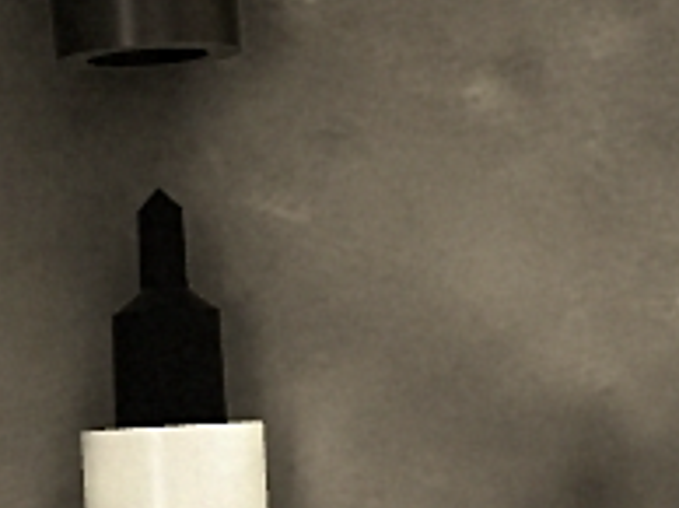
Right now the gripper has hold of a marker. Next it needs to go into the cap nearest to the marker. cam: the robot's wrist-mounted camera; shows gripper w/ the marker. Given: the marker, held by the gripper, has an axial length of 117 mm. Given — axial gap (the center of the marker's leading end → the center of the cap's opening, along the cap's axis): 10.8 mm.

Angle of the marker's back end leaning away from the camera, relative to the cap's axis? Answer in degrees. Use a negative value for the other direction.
-3
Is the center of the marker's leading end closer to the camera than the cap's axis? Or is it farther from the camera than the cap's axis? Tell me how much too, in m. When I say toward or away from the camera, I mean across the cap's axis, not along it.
Unclear from this view: probably between 0.0020 m closer and 0.0080 m farther. I'd look again from closer, or from another side.
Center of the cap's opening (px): x=148, y=57
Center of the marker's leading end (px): x=158, y=186
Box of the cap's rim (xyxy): [87, 47, 210, 66]
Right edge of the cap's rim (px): x=211, y=53
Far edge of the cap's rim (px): x=149, y=65
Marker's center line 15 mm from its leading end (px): x=168, y=358
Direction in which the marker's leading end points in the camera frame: [-0.06, -1.00, 0.05]
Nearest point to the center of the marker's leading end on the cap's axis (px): x=158, y=183
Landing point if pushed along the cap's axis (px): x=149, y=63
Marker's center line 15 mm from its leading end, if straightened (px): x=171, y=358
